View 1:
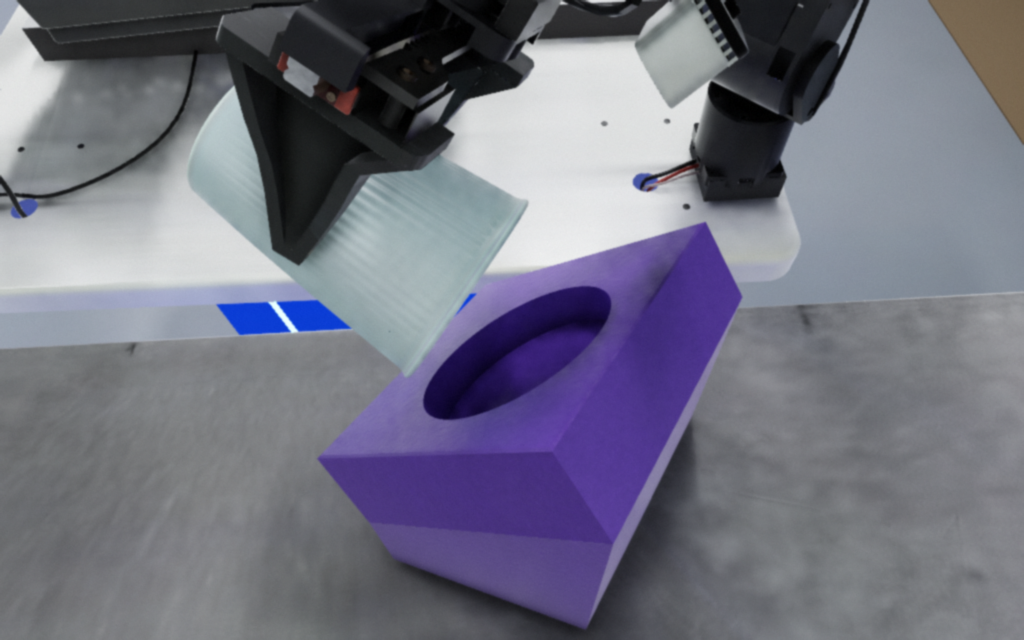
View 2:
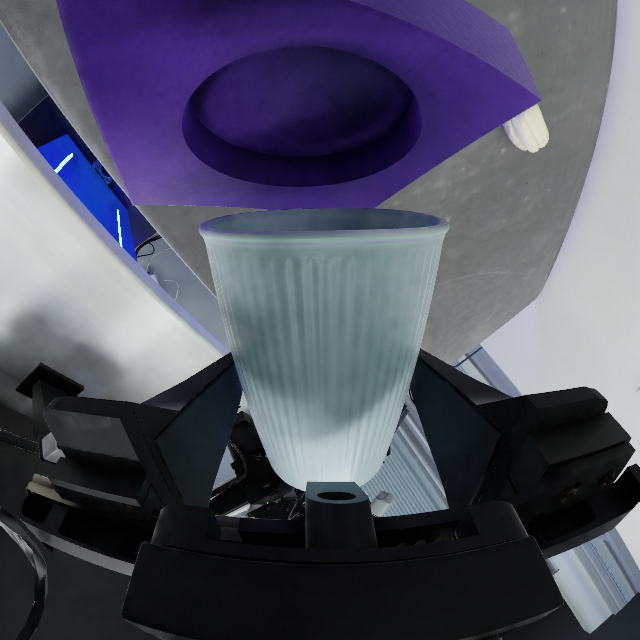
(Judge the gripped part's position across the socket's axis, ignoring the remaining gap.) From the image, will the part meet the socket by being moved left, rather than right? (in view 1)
No
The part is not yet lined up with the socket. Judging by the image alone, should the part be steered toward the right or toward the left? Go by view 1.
Toward the right
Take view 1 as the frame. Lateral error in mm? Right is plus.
-2.7 mm
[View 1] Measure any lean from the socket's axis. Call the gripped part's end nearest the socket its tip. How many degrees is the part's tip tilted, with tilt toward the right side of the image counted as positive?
23°
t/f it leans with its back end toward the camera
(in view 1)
false
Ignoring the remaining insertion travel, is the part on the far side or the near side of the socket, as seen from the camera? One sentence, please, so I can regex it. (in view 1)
It is on the near side.
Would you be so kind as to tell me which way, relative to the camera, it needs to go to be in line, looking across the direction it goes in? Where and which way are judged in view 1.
Away from the camera
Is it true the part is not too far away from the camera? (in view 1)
Yes
